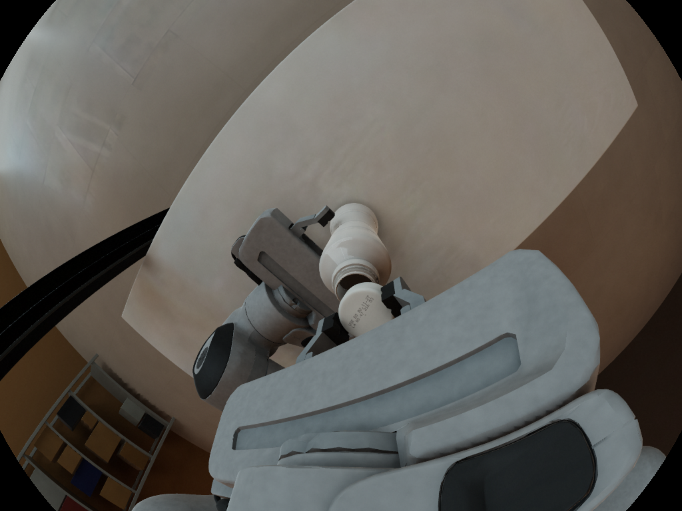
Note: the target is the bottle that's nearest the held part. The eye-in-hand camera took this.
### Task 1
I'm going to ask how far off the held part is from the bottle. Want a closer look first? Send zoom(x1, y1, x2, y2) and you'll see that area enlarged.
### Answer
zoom(300, 240, 420, 360)
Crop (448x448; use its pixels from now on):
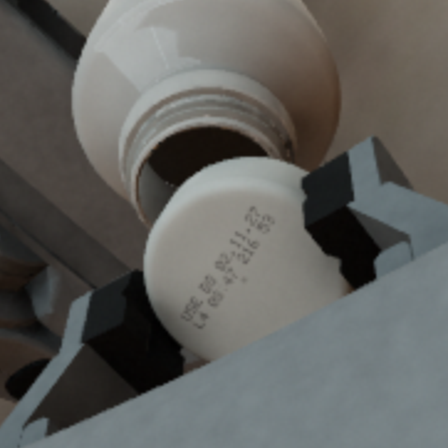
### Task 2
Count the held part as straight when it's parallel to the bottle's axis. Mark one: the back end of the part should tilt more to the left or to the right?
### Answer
right
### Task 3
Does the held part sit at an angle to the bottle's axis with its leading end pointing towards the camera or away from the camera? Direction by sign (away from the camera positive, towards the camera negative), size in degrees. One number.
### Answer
12
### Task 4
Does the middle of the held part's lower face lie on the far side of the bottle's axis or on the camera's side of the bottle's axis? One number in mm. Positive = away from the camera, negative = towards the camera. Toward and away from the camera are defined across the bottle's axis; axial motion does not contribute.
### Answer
-1
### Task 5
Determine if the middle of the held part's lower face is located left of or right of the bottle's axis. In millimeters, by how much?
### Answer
right, 9 mm
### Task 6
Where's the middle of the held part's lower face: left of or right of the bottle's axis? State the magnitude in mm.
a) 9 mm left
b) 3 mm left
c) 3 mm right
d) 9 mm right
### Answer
d
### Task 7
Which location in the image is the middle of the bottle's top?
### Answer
(209, 191)
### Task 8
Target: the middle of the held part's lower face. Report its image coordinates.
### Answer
(257, 254)
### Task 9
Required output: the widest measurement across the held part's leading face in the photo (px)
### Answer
203 px
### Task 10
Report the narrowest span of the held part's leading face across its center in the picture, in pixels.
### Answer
185 px
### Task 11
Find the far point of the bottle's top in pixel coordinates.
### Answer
(213, 256)
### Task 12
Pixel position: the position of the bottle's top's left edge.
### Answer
(130, 195)
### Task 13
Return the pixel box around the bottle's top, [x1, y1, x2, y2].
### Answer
[130, 120, 288, 256]
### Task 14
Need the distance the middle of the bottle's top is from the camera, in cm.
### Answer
20.7 cm
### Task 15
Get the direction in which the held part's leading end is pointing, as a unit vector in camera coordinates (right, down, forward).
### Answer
[0.26, -0.20, 0.94]
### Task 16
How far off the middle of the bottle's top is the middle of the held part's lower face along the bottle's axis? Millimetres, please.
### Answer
25 mm
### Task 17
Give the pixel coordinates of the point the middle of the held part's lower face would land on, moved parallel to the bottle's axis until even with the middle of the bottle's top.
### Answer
(250, 186)
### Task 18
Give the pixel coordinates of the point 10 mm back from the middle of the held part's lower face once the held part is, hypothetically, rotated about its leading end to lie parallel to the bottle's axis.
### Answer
(260, 285)
